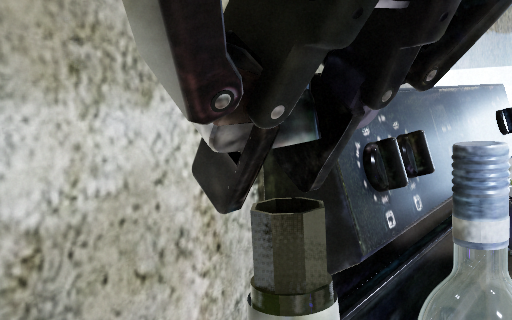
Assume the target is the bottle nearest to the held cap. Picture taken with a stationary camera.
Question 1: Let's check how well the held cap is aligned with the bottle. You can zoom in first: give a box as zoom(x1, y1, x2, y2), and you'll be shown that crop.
zoom(150, 0, 420, 270)
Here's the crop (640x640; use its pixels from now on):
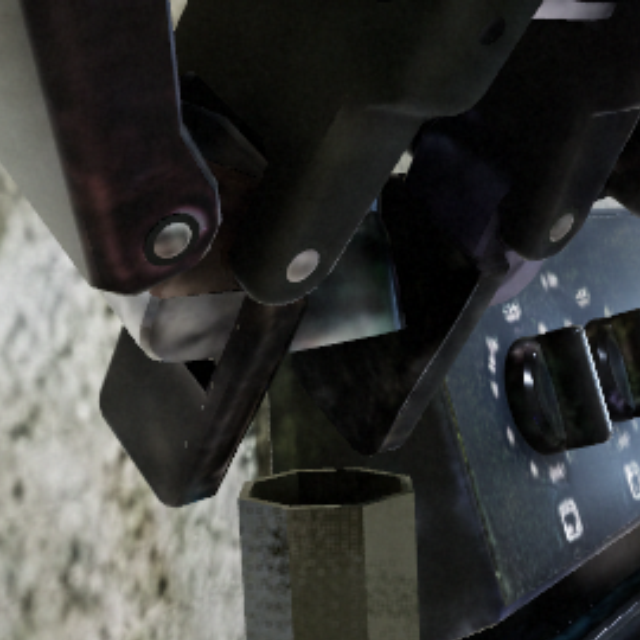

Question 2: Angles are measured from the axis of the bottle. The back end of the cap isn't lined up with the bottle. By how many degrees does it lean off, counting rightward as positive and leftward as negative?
-8°

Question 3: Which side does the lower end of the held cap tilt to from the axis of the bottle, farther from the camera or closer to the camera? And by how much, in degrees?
4 degrees closer

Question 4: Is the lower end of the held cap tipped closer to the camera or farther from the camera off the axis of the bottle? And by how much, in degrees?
4 degrees closer

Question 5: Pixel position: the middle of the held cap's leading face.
(293, 348)

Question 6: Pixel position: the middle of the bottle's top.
(325, 486)

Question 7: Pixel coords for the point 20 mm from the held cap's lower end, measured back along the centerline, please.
(265, 202)

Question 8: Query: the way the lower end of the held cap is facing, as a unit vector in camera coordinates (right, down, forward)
[0.19, 0.98, 0.05]

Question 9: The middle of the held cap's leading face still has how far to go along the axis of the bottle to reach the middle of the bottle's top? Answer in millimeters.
19.9 mm

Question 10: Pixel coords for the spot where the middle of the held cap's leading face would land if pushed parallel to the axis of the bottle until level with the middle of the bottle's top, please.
(300, 491)
